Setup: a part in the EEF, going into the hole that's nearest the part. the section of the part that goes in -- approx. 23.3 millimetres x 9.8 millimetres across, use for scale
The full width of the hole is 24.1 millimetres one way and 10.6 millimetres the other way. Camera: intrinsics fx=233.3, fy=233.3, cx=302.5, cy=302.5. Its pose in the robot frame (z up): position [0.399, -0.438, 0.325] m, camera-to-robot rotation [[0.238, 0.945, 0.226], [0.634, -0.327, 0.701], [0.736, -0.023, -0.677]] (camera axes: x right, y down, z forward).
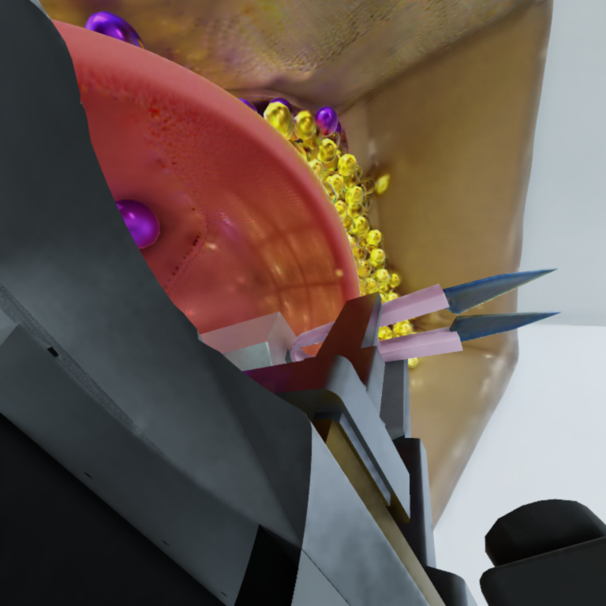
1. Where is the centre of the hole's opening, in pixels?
[294, 372]
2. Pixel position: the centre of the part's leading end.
[294, 355]
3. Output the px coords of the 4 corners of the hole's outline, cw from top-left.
[287, 348], [301, 383], [300, 396], [284, 359]
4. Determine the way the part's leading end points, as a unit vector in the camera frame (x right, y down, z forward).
[-0.84, 0.30, 0.44]
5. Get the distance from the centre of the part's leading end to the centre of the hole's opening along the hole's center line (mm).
1.9 mm
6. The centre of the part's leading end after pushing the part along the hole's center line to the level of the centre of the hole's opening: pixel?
[291, 356]
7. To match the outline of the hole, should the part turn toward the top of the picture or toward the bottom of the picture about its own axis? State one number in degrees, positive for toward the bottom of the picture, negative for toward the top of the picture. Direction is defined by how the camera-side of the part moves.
-1.5
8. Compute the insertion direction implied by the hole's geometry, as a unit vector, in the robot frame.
[0.08, -0.57, -0.82]
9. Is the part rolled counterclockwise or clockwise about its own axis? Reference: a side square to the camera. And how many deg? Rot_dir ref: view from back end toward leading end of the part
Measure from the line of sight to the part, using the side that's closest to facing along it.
Counterclockwise, 31.9°
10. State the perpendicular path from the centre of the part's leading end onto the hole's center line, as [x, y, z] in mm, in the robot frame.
[6.8, -3.9, 3.4]
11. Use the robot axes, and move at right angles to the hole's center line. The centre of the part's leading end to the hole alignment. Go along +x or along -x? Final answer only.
+x
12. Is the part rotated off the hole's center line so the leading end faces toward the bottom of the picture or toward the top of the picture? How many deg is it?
Up, 0.8°
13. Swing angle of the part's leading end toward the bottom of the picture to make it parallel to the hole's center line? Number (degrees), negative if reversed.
0.8
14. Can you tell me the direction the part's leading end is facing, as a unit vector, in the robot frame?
[0.19, -0.32, -0.93]
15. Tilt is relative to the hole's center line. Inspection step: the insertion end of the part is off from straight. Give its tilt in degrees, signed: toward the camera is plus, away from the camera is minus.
-16.6°
